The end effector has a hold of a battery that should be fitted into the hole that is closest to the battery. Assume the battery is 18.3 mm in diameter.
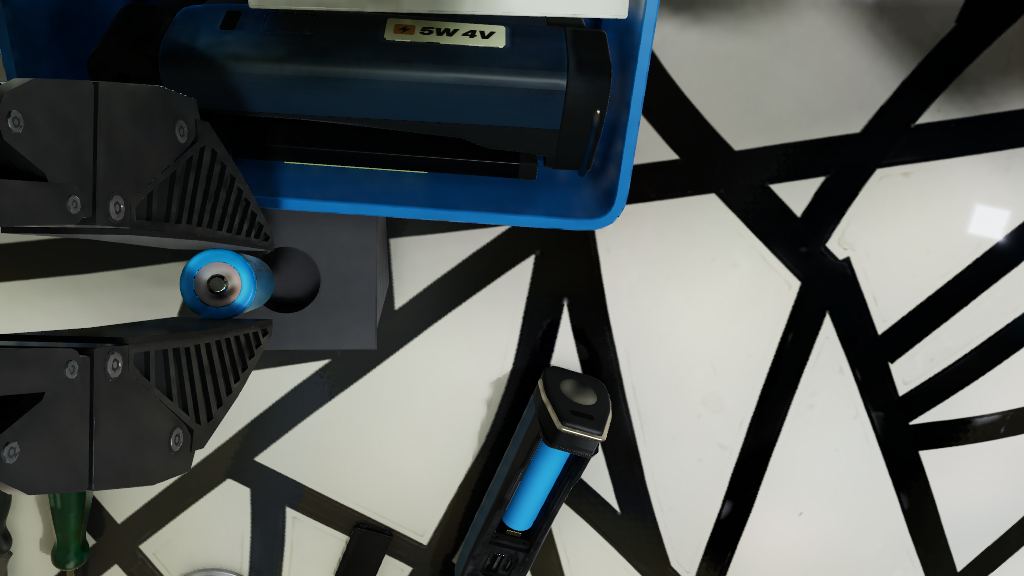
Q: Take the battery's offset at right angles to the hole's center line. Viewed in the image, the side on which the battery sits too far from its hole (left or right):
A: Left

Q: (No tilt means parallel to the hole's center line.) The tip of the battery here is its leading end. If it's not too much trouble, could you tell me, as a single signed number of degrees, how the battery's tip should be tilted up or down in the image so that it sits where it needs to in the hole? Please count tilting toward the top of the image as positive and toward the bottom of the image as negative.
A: +4°

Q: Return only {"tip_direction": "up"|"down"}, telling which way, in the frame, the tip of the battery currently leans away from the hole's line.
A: {"tip_direction": "down"}
